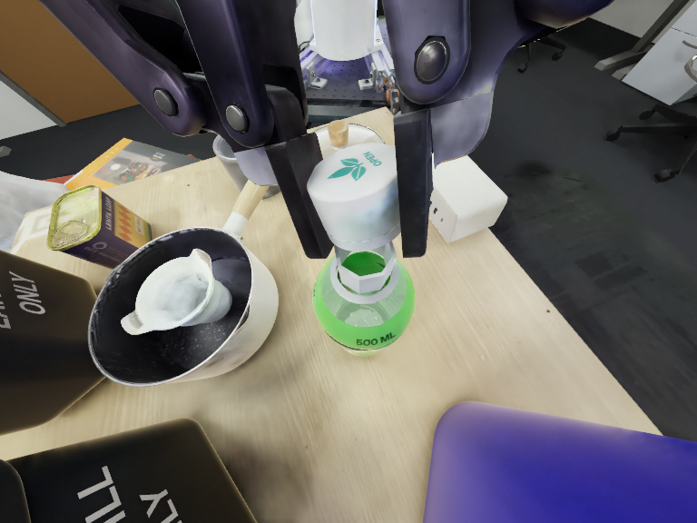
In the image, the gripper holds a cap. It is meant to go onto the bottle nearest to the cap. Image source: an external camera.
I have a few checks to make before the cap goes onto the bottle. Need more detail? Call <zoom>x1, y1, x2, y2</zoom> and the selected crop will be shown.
<zoom>280, 110, 480, 310</zoom>
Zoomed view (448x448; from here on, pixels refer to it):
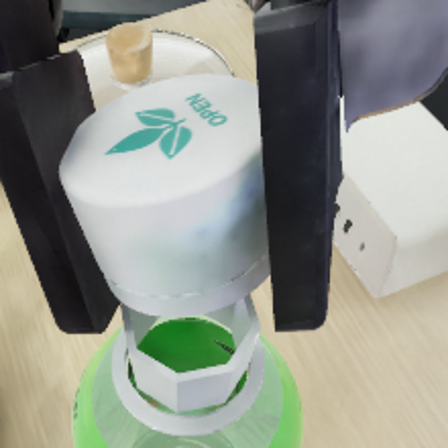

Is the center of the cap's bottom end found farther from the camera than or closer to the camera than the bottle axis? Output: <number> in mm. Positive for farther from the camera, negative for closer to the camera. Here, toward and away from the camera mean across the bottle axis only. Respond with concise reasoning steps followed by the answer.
Leading end at (191, 248), bottle at (189, 316)
Gap along the axis ≈ 8.3 mm
Pushed straight on, it lands at (190, 276)
Its miss has a component of 39.7 px farther from the camera
Scale that way ≈ 4.9 px/mm
Offset = 39.7 / 4.9 = 8.1 mm
Answer: 8.1

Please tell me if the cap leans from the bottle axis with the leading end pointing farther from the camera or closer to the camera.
Closer

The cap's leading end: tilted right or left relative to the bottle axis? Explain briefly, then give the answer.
Leading end at (191, 248)
20 mm back along its center line: (161, 135)
If it were straight, that would be at (194, 151)
The difference has a component of 34.8 px left
At about 7.81 px/mm, that's 34.8 / 7.81 = 4.5 mm
Its top leans asin(4.5 / 20) = 13° that way, so its leading end points right
Answer: Right

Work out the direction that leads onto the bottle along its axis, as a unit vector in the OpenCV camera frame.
[0.06, 0.43, 0.90]

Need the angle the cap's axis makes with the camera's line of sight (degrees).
50

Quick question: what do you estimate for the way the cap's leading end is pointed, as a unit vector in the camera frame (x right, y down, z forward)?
[0.26, 0.60, 0.76]
